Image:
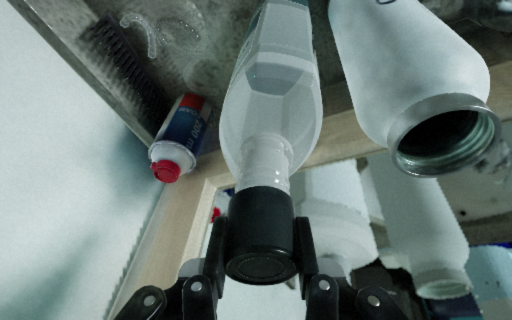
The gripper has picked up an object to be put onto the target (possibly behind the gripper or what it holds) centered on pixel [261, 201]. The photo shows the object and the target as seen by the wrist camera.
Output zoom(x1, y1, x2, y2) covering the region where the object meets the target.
zoom(190, 170, 340, 320)
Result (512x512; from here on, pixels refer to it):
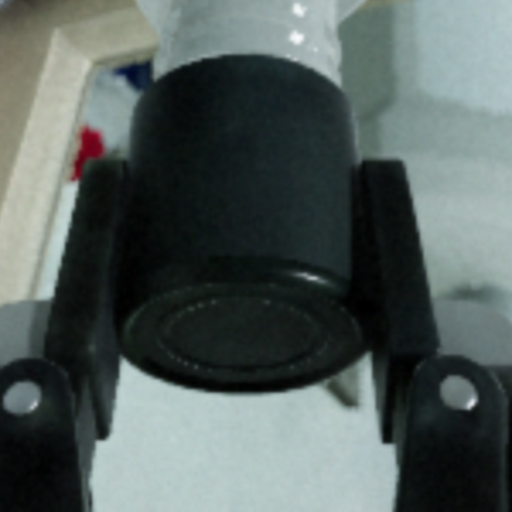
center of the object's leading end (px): [242, 126]
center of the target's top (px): [243, 105]
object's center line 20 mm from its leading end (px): [242, 222]
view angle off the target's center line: 54 degrees
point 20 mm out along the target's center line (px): [233, 199]
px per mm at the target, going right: 5.3
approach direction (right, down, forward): [0.09, -0.71, 0.70]
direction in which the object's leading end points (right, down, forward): [0.02, -0.67, 0.74]
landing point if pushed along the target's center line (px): [245, 103]
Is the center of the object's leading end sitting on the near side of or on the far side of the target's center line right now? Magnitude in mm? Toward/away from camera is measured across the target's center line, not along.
near side, 0.8 mm
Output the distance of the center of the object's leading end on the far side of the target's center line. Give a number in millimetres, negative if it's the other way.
-0.8
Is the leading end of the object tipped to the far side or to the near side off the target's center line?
far side
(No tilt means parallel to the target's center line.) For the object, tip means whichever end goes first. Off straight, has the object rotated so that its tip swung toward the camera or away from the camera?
Away from the camera
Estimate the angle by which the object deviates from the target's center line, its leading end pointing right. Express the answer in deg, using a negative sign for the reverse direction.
-4
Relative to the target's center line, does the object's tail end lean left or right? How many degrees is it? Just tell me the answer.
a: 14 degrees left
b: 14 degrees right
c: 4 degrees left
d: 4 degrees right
d
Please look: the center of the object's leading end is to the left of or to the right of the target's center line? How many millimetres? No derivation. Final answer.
right, 0.3 mm
